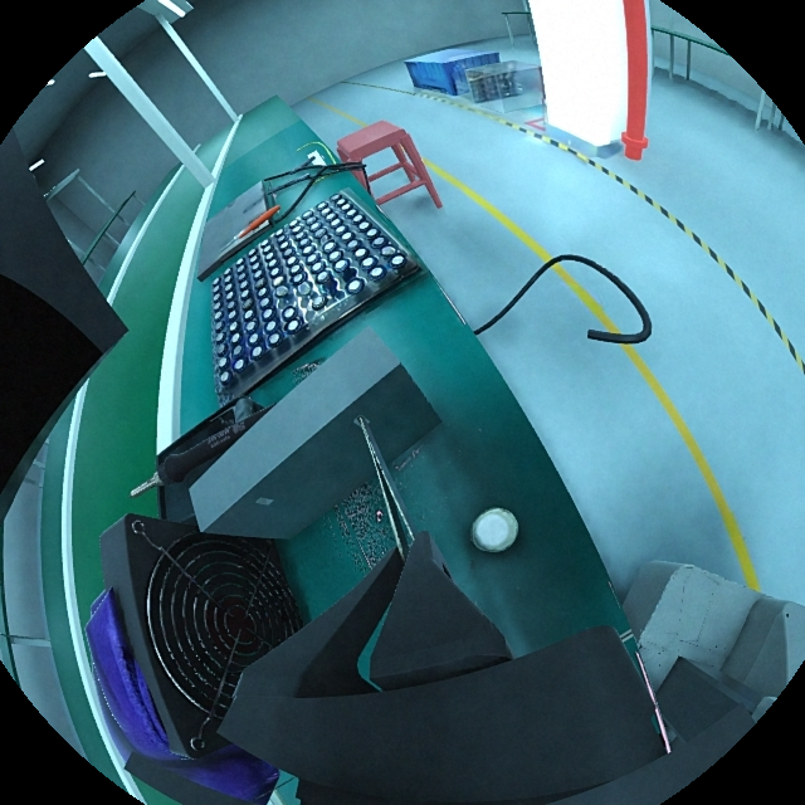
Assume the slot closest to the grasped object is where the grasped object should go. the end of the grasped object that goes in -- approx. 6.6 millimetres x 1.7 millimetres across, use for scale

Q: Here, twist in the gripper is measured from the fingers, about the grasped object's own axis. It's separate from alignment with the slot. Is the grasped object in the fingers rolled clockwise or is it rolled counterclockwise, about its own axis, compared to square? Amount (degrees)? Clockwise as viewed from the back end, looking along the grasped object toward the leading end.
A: Can't tell exactly from this view: somewhere between 27 degrees clockwise and 12 degrees counterclockwise. I'd look again from closer, or from another side.
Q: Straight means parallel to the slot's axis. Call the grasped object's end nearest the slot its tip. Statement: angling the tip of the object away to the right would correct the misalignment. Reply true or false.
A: false
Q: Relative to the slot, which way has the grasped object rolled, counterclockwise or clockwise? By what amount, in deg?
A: Hard to tell from this view: somewhere between 23 degrees clockwise and 16 degrees counterclockwise. I'd look again from closer, or from another side.
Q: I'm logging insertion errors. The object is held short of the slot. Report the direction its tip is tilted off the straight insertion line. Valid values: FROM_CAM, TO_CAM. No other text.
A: TO_CAM
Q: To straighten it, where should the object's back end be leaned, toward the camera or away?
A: It should be leaned toward the camera.
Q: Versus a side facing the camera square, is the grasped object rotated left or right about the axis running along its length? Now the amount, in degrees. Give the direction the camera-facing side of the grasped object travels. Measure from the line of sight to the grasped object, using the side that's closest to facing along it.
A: Unclear from this view: somewhere between 36 degrees left and 4 degrees right. A closer look or another angle would help.
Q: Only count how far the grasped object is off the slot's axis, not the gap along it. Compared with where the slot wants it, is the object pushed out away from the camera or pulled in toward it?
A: Pulled in
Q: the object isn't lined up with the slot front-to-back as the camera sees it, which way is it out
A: forward, toward the camera
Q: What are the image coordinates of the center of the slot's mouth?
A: (361, 421)
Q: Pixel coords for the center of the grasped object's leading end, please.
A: (362, 420)
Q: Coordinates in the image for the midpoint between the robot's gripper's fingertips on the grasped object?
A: (416, 550)
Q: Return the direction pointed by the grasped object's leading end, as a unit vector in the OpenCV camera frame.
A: [-0.36, -0.80, 0.47]
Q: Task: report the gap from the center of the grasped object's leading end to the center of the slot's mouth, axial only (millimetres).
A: 5
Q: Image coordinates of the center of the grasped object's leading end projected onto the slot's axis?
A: (366, 429)
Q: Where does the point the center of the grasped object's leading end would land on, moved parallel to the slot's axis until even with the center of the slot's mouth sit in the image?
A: (357, 412)
